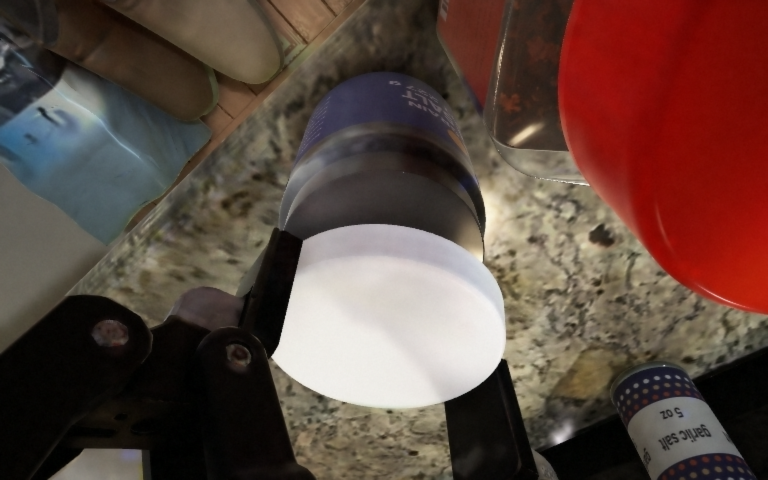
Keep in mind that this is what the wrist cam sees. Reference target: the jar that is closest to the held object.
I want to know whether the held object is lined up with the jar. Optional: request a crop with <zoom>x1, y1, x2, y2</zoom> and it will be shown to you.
<zoom>200, 50, 630, 480</zoom>
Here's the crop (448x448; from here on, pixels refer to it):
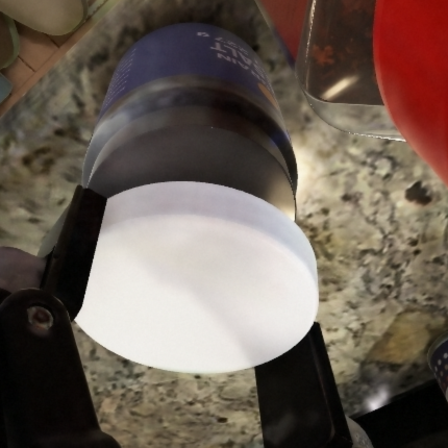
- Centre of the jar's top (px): (189, 222)
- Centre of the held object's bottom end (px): (191, 273)
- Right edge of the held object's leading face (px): (315, 282)
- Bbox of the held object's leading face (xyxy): [71, 179, 316, 341]
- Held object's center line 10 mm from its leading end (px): (187, 304)
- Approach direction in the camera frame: [-0.02, -0.57, 0.82]
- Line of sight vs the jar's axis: 37°
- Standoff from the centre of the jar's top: 9 mm
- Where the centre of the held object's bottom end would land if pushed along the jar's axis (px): (190, 252)

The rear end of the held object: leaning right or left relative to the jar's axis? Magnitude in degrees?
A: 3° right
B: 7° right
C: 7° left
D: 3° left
C

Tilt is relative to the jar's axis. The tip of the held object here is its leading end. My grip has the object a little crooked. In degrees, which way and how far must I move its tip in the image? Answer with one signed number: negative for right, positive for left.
7°

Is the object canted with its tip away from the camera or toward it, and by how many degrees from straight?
Tip toward the camera, 7°

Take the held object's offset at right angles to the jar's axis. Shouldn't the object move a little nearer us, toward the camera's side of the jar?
Yes
